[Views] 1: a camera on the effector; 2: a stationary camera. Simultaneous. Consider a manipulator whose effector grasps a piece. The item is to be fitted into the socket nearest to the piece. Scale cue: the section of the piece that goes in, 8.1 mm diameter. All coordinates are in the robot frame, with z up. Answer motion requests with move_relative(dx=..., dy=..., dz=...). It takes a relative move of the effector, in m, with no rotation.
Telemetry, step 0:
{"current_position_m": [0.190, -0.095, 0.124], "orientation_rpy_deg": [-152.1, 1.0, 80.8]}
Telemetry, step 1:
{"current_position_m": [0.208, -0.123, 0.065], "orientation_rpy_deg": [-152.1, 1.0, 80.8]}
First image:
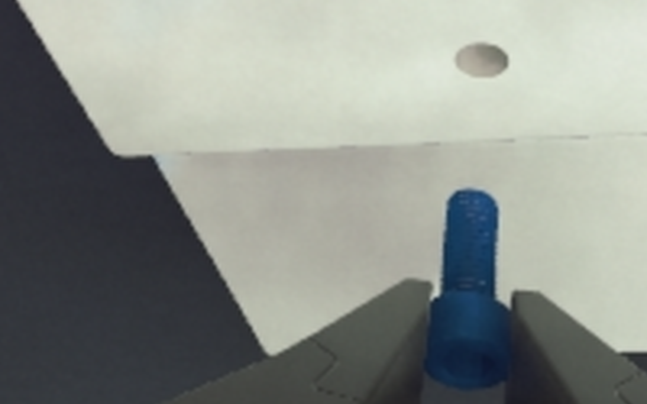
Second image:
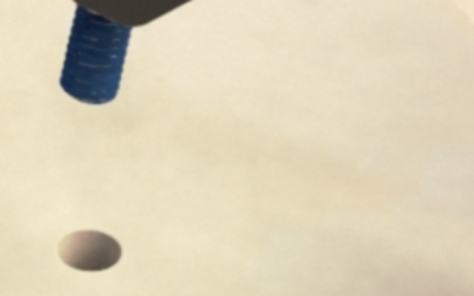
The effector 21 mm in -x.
move_relative(dx=-0.021, dy=0.000, dz=0.000)
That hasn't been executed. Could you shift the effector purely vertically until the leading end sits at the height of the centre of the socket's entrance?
move_relative(dx=0.000, dy=0.000, dz=-0.028)
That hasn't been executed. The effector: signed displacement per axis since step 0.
[0.018, -0.028, -0.059]
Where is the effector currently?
[0.208, -0.123, 0.065]
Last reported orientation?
[-152.1, 1.0, 80.8]
